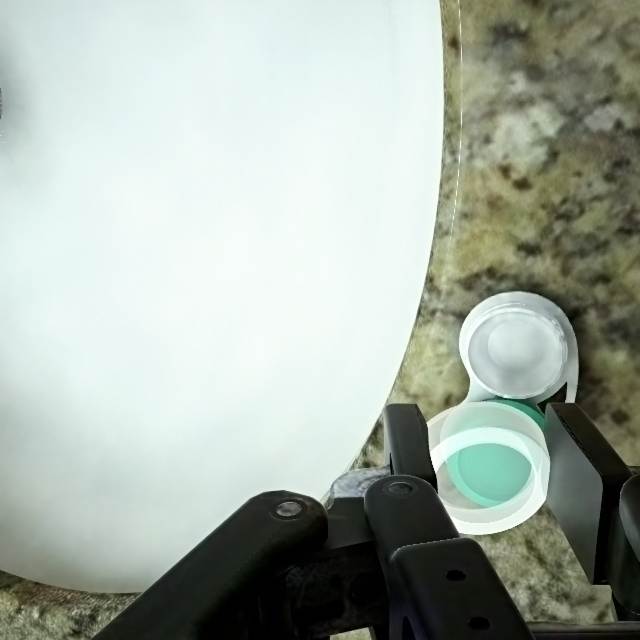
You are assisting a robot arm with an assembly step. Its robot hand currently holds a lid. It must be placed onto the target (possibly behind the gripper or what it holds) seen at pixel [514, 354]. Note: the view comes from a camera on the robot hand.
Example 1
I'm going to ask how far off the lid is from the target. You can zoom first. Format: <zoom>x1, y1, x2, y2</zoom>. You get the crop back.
<zoom>300, 250, 620, 570</zoom>
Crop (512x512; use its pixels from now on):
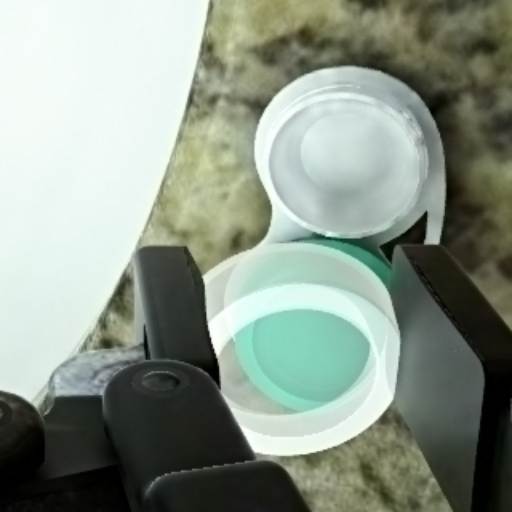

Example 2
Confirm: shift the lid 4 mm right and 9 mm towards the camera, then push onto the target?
No. Tilt the lid's rear end 17° left and 5° towards the camera, pivoting on its leading end. Then make that move, and guide it straight on.

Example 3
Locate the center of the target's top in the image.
(343, 167)

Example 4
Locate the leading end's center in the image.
(283, 334)

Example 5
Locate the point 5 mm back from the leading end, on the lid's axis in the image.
(289, 357)

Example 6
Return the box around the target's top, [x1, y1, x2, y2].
[262, 92, 425, 239]

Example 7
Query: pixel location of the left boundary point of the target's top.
(263, 151)

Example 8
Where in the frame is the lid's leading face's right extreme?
(393, 340)

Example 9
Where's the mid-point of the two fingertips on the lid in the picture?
(287, 305)

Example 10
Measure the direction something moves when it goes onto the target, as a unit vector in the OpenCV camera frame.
[0.29, -0.34, 0.89]

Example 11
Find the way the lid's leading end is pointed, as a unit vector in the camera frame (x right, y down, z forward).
[0.01, -0.46, 0.89]

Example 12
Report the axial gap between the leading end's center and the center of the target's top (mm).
42 mm

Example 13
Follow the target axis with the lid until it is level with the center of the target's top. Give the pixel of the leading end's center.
(309, 211)

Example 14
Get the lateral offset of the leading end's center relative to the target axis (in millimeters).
10 mm
